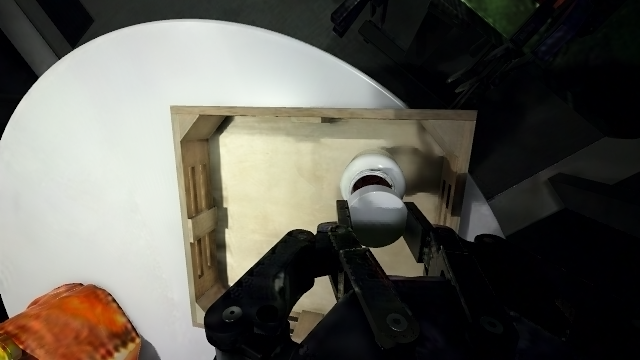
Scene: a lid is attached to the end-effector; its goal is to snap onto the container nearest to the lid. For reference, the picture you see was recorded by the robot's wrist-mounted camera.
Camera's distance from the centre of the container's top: 20.0 cm
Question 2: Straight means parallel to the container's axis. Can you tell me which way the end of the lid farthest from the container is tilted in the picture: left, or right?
Right
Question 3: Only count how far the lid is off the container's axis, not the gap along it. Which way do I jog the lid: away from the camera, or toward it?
toward
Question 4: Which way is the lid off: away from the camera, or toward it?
away
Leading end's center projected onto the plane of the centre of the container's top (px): (374, 199)
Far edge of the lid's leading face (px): (371, 239)
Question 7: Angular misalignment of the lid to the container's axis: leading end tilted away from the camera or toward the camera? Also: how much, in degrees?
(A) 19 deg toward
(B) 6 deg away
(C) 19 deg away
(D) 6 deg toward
D
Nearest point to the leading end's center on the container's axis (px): (370, 206)
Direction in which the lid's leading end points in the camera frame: [0.02, -0.32, 0.95]
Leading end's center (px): (373, 213)
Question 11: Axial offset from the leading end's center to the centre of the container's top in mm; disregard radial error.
Unclear at this size: probably 22 to 43 mm. A closer look would settle it.
